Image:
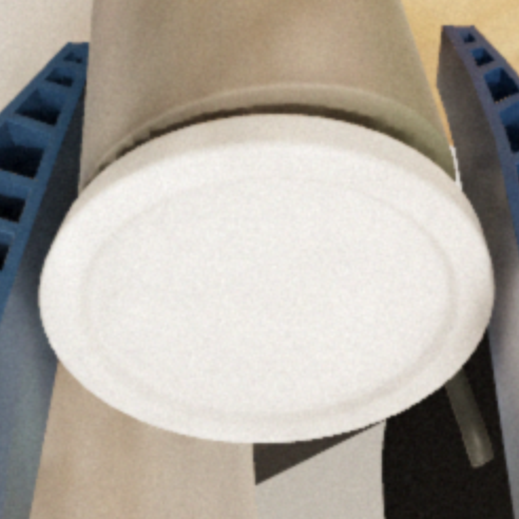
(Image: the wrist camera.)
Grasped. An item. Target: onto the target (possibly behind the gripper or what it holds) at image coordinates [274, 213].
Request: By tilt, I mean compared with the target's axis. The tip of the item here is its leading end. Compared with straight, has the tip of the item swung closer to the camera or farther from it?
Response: farther

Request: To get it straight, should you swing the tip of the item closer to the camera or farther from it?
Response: closer

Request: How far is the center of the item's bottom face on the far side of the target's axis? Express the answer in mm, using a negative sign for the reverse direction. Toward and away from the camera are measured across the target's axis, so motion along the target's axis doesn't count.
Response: 2.0

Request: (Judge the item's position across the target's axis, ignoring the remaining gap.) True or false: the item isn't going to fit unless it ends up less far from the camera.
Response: True

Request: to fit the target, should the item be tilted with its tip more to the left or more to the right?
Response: left

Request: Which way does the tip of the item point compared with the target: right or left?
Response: Right

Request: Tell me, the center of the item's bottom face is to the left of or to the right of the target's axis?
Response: Left

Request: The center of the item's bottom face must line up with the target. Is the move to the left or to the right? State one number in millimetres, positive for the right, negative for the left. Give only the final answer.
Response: 1.0

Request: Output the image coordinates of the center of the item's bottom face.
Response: (272,275)

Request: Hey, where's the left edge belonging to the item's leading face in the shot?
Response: (57,290)

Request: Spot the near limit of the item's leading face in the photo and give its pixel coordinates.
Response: (255,108)

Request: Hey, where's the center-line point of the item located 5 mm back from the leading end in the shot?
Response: (271,319)

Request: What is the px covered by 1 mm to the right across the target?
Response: 9.8

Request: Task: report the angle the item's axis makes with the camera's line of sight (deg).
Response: 51

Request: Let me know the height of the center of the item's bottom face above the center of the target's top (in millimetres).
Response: 5.6

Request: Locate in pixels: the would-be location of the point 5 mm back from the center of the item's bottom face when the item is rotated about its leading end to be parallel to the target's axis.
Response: (277,323)

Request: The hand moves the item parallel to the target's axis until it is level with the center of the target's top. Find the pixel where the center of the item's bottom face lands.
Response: (266,226)
